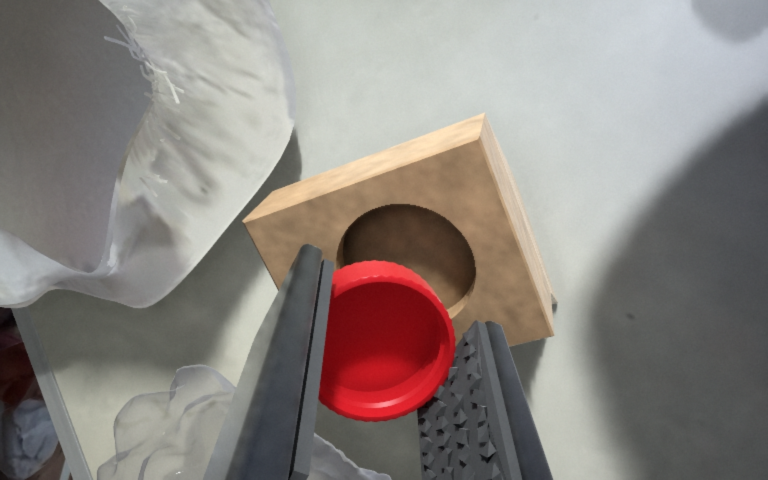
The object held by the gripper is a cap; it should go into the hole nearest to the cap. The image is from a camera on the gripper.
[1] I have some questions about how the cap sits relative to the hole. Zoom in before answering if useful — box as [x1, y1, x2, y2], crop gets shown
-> [200, 60, 570, 430]
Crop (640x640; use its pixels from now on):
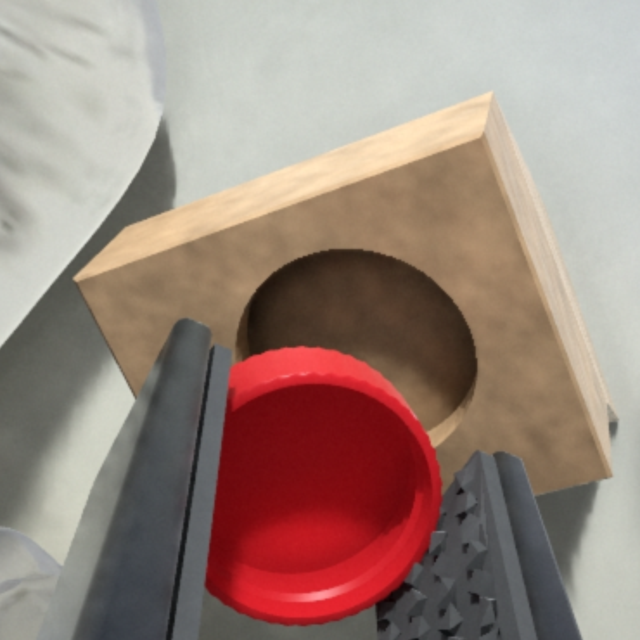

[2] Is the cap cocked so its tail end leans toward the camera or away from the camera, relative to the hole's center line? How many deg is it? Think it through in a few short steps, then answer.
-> Leading end at [296, 464]
10 mm back along its center line: [307, 498]
If it were straight, that would be at [277, 511]
The difference has a component of 19.5 px toward the camera
At about 7.3 px/mm, that's 19.5 / 7.3 = 2.7 mm
Its tail end leans asin(2.7 / 10) = 16° that way, so its leading end points away from the camera
Answer: toward, 16°

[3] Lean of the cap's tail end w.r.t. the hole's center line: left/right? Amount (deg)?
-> right, 15°

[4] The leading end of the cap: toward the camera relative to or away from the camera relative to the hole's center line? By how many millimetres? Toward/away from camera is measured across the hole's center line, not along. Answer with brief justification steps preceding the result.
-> Leading end at [296, 464], hole at [354, 363]
Gap along the axis ≈ 31.7 mm
Pushed straight in, it lands at [341, 349]
Its miss has a component of 8.3 px toward the camera
Scale that way ≈ 6.03 px/mm
Offset = 8.3 / 6.03 = 1.4 mm
Answer: toward, 1.4 mm

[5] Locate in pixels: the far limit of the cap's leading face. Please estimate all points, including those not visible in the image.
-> [263, 577]

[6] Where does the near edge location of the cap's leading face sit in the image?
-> [331, 346]

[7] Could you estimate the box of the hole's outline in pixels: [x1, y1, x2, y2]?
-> [236, 248, 477, 468]

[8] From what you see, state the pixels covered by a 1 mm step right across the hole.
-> 6.8

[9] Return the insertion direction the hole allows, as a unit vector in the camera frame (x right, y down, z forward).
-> [0.19, -0.41, 0.89]

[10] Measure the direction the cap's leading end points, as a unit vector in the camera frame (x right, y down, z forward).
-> [-0.14, -0.24, 0.96]
